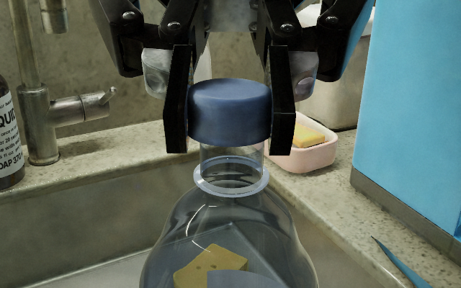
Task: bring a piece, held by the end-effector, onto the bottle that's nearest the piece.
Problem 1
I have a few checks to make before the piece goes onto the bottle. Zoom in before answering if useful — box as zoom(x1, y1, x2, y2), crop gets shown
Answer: zoom(160, 70, 320, 230)
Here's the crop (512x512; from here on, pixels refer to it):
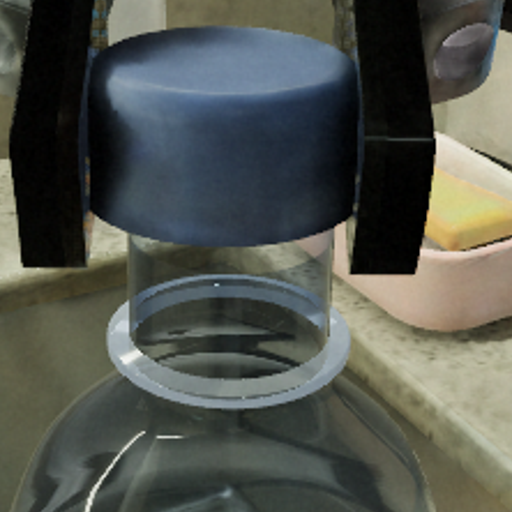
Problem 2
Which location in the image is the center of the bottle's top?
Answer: x=229, y=326
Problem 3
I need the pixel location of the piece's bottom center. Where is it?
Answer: x=221, y=192
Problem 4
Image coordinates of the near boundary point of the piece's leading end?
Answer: x=220, y=248
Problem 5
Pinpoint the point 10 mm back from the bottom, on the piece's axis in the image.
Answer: x=223, y=109
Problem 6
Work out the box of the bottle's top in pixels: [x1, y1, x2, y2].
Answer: [108, 268, 350, 391]
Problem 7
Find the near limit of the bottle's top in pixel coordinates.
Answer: x=228, y=392
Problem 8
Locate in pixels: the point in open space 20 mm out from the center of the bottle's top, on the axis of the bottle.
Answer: x=232, y=176
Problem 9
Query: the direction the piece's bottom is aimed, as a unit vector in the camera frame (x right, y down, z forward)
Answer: [-0.02, 0.92, 0.39]
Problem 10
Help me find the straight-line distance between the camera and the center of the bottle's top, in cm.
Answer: 18.9 cm
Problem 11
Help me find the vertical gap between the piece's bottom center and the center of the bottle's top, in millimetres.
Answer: 19
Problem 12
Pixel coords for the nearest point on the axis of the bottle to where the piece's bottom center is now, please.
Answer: x=232, y=181
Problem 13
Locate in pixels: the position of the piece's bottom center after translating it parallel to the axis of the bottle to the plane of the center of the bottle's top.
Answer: x=218, y=339
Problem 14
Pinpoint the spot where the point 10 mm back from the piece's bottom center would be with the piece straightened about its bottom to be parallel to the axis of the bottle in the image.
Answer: x=223, y=111
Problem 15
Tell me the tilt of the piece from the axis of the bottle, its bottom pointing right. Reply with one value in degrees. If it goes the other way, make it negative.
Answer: 0
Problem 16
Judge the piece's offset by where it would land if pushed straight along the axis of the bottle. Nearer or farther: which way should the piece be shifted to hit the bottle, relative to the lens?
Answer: Farther
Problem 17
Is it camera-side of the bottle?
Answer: Yes.
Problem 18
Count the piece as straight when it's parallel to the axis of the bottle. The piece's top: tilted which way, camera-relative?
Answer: Away from the camera.
